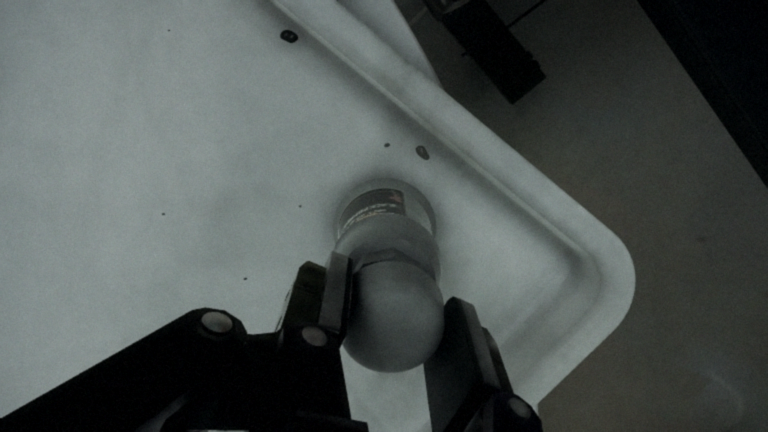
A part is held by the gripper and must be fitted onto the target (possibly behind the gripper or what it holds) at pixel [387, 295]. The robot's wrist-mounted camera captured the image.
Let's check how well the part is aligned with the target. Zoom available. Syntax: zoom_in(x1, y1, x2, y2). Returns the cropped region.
zoom_in(310, 220, 470, 380)
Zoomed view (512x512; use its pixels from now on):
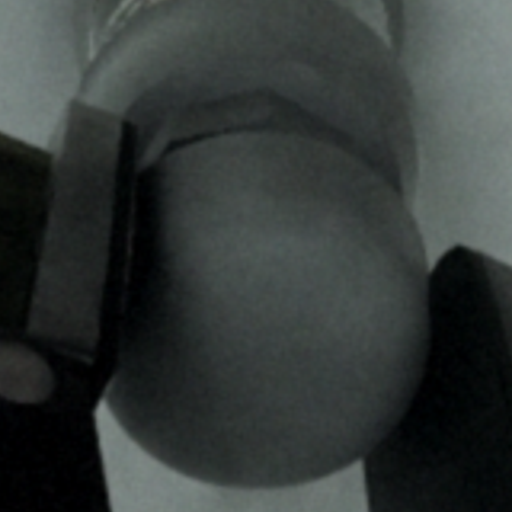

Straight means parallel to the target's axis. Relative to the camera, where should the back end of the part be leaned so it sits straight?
Toward the camera
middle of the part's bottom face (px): (255, 289)
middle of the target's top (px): (249, 240)
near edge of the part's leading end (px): (247, 131)
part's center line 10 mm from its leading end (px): (261, 351)
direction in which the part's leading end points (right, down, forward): [-0.04, -0.35, 0.94]
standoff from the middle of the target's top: 9.5 mm
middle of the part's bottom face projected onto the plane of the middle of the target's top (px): (252, 242)
